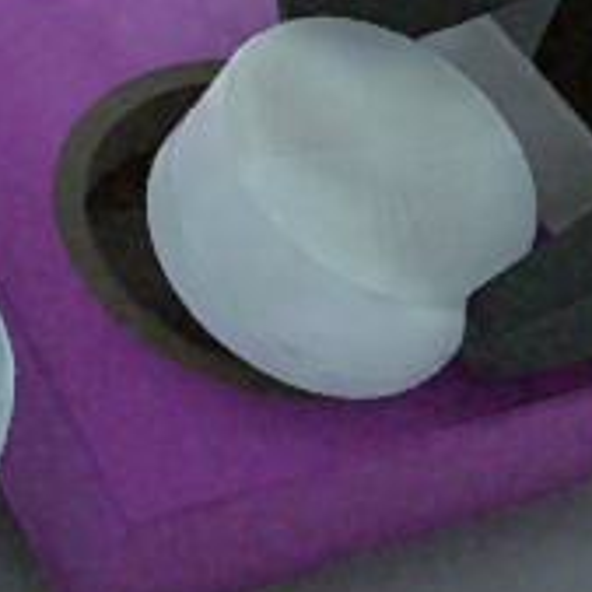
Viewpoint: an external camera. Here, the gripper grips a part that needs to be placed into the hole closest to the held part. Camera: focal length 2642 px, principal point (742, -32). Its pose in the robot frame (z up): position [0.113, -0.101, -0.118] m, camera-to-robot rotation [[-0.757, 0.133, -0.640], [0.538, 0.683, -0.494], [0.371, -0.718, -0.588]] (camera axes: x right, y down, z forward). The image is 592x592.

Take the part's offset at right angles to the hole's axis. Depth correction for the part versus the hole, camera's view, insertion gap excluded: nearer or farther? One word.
farther

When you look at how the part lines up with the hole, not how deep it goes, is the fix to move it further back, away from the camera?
Yes

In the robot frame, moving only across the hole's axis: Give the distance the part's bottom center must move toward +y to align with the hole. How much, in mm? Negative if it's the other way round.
-5.0

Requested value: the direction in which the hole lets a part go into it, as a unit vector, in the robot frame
[0.00, 0.00, -1.00]

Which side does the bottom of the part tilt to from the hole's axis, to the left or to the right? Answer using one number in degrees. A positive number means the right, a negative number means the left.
-11.9

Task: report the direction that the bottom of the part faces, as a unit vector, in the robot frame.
[0.14, -0.15, -0.98]

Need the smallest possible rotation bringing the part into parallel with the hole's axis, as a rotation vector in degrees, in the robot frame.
[8, 8, 0]
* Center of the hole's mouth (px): (279, 220)
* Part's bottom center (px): (312, 244)
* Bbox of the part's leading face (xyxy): [147, 101, 467, 397]
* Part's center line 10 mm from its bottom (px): (373, 169)
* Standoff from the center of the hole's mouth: 2.9 mm
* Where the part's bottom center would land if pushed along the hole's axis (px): (302, 268)
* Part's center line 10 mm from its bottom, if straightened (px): (349, 157)
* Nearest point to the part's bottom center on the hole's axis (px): (289, 196)
